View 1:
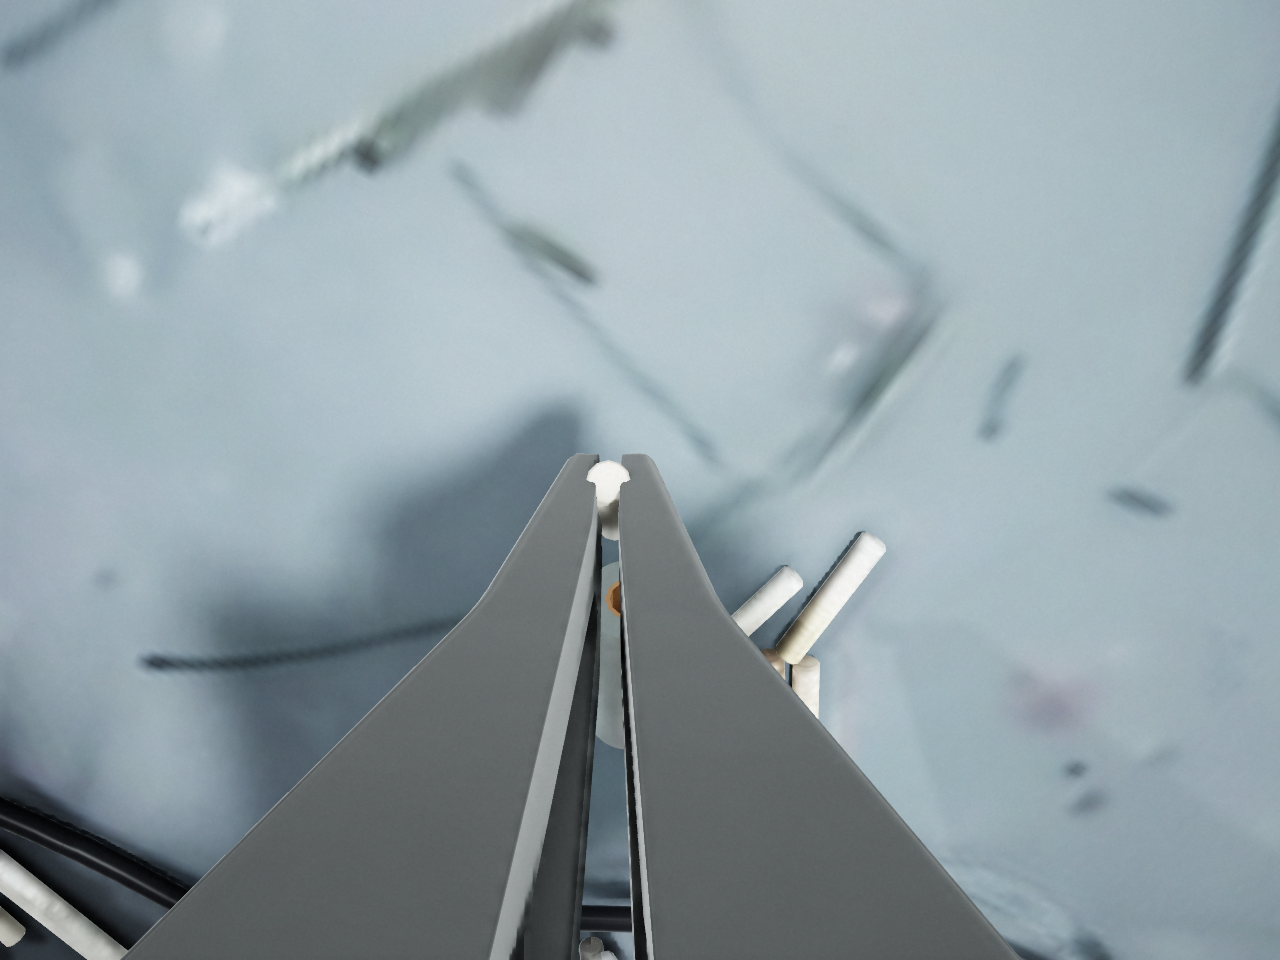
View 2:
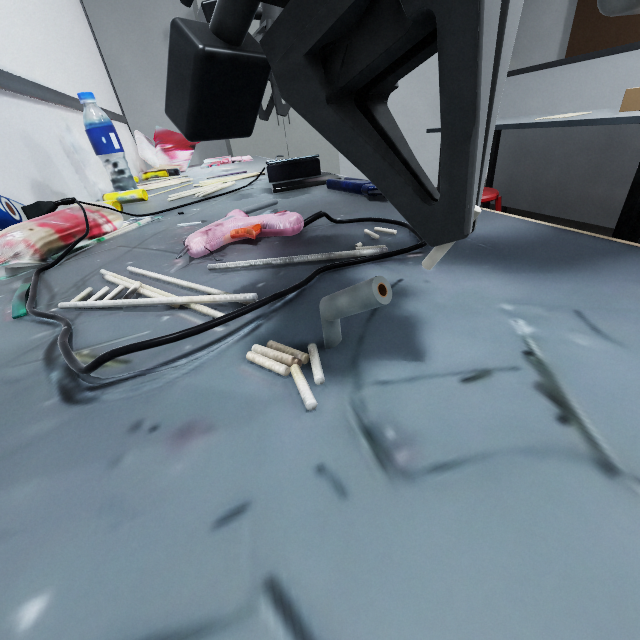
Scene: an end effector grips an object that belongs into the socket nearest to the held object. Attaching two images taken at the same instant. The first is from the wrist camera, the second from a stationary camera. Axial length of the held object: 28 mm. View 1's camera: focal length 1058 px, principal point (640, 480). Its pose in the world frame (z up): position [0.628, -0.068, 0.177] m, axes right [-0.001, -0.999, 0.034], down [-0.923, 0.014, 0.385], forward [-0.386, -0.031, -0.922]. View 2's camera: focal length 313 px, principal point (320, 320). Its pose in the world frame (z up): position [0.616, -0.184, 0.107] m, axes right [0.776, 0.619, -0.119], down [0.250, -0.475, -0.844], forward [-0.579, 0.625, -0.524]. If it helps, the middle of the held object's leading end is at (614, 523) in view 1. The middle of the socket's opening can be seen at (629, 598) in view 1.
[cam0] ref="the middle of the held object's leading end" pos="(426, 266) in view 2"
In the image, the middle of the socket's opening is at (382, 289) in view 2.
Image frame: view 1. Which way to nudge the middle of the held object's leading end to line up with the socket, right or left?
right

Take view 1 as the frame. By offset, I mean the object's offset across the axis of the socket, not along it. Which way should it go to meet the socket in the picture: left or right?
Right

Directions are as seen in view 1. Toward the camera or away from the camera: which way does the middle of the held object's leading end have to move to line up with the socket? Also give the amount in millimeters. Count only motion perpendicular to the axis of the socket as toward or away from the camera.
away, 2.8 mm

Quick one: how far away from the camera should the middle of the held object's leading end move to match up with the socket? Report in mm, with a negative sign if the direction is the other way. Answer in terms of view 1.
2.8

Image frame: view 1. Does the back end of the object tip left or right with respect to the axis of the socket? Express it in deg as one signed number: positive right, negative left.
-1

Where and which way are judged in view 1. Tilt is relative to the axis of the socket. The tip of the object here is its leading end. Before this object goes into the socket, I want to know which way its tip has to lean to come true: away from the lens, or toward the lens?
Toward the lens

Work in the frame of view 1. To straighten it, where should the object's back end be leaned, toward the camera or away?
It should be leaned away from the camera.

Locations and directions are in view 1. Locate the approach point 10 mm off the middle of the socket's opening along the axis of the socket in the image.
(630, 560)

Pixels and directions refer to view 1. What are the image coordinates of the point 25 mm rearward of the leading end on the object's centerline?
(609, 486)

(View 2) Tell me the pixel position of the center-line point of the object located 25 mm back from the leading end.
(470, 214)

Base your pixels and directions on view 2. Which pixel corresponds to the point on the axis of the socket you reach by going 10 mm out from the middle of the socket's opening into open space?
(400, 283)

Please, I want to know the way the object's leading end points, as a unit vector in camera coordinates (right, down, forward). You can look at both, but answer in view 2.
[-0.35, 0.58, 0.74]

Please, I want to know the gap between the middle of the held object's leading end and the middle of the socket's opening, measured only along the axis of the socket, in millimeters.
22.7 mm

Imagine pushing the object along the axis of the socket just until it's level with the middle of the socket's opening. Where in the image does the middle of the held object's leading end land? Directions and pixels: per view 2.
(382, 282)

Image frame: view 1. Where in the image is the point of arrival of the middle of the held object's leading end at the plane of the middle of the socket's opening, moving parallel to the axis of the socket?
(615, 615)

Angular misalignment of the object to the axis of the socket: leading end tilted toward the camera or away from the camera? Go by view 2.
away
